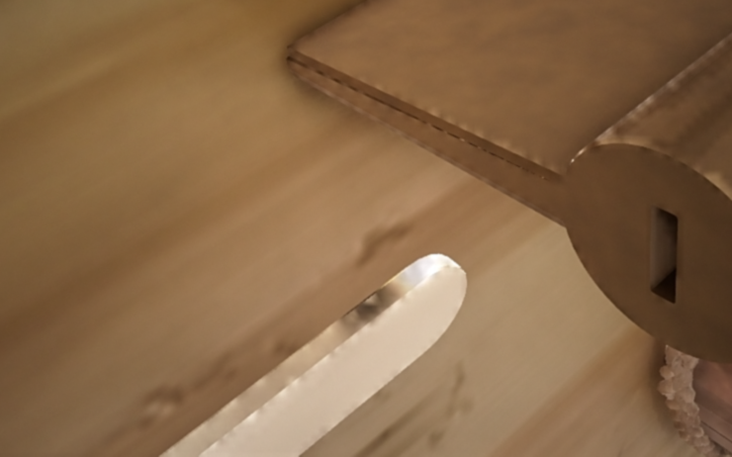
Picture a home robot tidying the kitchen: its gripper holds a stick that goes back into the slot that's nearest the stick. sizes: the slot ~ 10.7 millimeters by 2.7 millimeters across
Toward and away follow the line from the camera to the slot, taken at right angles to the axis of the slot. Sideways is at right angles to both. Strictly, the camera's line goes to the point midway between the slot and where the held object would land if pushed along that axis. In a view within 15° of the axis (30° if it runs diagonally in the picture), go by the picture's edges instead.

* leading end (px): [459, 276]
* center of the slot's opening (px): [663, 255]
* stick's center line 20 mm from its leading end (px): [263, 432]
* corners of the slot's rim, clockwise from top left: [650, 203], [677, 216], [675, 304], [649, 290]
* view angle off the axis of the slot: 54 degrees
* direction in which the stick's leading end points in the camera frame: [0.75, -0.50, 0.43]
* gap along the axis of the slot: 18 mm
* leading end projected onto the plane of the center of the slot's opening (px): [597, 166]
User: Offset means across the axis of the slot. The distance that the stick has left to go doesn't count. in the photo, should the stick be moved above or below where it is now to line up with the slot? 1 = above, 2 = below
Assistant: 2
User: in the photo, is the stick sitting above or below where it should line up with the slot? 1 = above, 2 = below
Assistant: 1
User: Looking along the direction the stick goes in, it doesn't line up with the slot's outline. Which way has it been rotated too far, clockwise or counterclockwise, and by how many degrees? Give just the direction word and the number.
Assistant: clockwise 10
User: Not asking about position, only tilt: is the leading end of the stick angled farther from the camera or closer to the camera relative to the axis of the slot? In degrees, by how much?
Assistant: closer, 1 degree
